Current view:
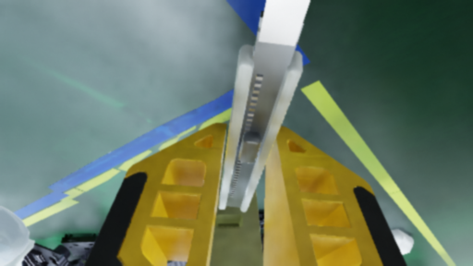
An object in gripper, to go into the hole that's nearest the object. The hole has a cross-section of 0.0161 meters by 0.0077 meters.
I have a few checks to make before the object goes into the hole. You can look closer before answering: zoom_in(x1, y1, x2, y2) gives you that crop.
zoom_in(180, 140, 280, 240)
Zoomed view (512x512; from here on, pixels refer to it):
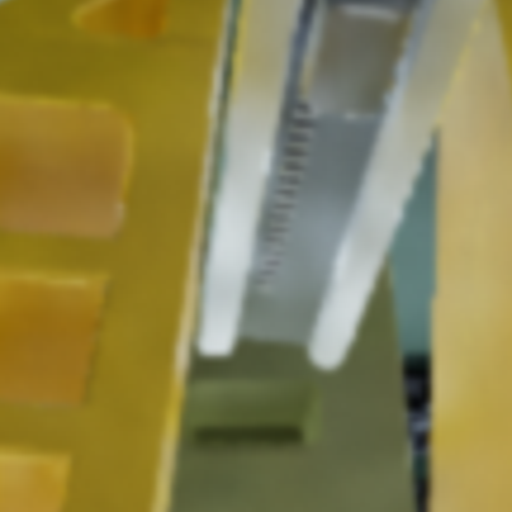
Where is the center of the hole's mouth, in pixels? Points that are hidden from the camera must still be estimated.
[253, 412]
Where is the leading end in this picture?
[271, 332]
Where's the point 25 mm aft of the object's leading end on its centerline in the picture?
[292, 250]
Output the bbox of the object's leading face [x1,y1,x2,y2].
[195, 292, 345, 373]
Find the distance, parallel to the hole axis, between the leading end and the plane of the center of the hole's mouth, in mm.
23 mm
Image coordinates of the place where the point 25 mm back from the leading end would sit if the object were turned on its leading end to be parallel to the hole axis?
[299, 225]
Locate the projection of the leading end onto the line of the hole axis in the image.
[274, 332]
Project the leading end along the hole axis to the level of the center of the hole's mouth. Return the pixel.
[250, 412]
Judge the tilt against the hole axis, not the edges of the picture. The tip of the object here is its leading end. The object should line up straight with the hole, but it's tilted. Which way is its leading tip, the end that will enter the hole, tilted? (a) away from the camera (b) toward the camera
a
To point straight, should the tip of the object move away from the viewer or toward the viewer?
toward
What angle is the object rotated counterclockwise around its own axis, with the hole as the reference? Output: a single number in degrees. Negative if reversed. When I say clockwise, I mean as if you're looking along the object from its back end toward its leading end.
-7.8
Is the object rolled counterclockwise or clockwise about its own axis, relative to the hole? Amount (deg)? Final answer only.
7.8 degrees clockwise
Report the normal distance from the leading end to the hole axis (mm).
0
